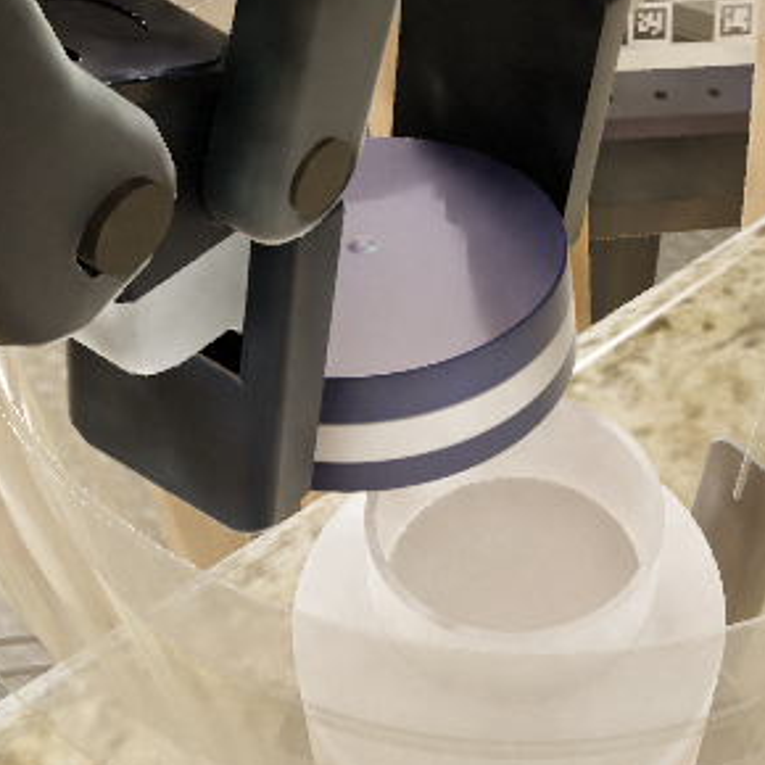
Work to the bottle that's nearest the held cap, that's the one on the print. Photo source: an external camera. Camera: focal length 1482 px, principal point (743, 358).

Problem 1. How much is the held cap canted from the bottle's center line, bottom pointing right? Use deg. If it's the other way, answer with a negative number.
2
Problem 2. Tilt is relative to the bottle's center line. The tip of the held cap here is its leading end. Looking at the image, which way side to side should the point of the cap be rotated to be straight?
Left
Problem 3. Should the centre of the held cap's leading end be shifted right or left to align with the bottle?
Right
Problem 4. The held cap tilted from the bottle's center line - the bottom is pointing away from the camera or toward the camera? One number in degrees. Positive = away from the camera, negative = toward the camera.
-11
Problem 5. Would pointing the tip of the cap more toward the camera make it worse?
Yes
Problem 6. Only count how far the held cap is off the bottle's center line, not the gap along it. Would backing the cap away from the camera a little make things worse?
Yes
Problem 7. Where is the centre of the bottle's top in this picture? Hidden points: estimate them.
(517, 509)
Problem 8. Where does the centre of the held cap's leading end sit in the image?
(376, 353)
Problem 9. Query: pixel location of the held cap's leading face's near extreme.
(371, 496)
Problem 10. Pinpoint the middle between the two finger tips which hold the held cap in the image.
(345, 343)
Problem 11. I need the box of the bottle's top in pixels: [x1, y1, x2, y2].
[363, 391, 665, 644]
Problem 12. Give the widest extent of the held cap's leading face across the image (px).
413
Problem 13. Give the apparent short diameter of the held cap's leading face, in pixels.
258
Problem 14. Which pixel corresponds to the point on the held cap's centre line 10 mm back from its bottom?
(366, 273)
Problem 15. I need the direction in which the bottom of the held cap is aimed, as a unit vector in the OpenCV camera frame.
[-0.06, 0.76, 0.65]
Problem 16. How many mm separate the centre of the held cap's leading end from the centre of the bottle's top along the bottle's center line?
14.9 mm
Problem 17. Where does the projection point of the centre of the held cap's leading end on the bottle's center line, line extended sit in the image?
(520, 426)
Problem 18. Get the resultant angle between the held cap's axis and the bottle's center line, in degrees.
11
